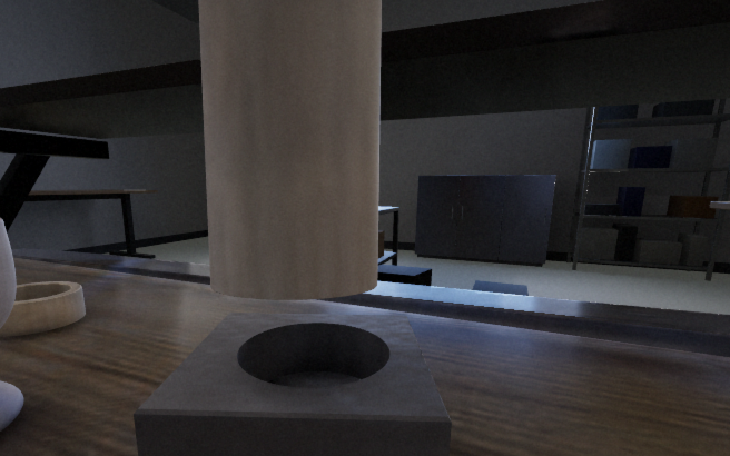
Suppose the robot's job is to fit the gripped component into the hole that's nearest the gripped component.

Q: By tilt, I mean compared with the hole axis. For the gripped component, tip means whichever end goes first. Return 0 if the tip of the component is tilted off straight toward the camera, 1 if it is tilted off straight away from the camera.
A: 0

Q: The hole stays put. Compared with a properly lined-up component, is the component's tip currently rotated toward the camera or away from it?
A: The tip is rotated 5° toward the camera.

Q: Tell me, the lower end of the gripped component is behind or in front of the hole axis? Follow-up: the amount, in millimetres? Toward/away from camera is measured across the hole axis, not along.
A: In front, 5 mm

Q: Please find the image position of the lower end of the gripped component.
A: (295, 282)

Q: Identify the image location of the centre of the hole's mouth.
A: (314, 349)

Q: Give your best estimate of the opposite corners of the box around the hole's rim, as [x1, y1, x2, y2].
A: [237, 322, 389, 387]

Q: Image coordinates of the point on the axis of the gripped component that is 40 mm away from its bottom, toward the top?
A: (293, 53)

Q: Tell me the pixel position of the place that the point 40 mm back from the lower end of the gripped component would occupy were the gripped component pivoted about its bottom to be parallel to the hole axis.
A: (291, 45)

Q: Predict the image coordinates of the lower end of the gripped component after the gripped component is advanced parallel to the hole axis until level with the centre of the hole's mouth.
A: (297, 360)

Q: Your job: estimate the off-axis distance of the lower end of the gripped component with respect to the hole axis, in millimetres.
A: 6 mm
